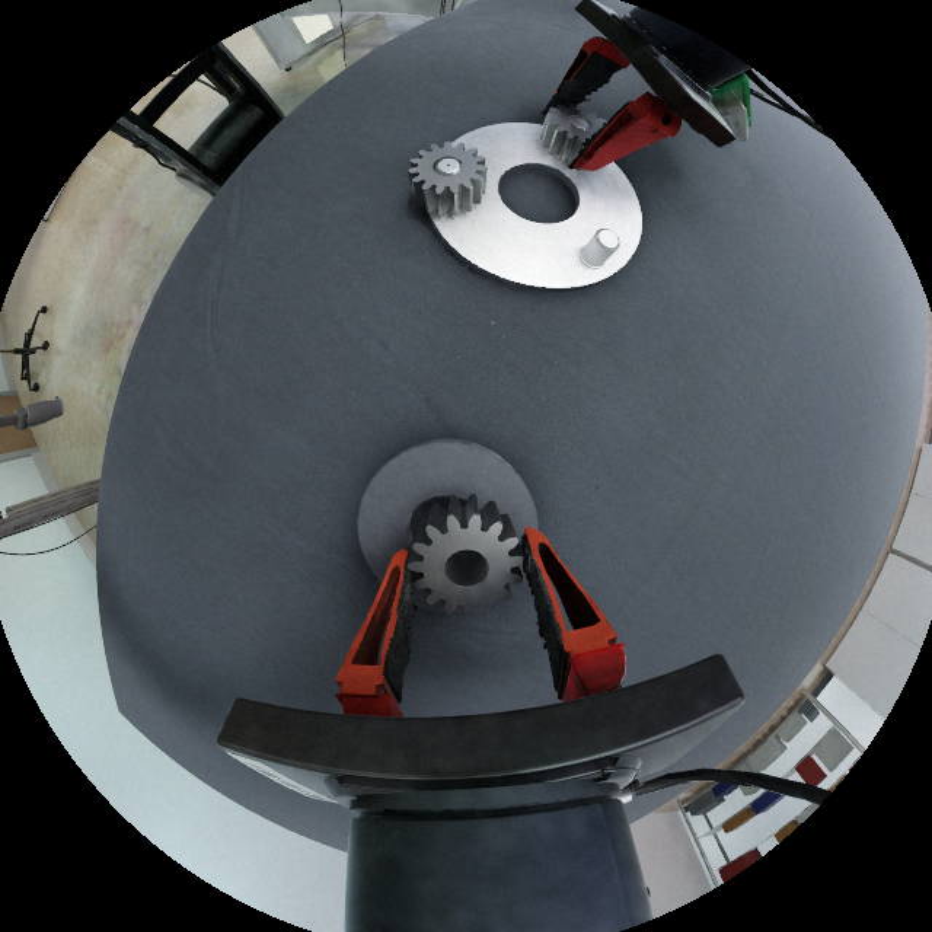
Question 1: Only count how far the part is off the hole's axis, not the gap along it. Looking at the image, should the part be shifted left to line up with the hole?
Yes
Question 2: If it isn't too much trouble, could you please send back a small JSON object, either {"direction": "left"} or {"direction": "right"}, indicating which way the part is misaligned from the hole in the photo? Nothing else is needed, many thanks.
{"direction": "right"}
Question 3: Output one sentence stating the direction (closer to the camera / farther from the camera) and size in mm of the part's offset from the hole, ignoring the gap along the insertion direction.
The part is 11.5 mm closer to the camera.
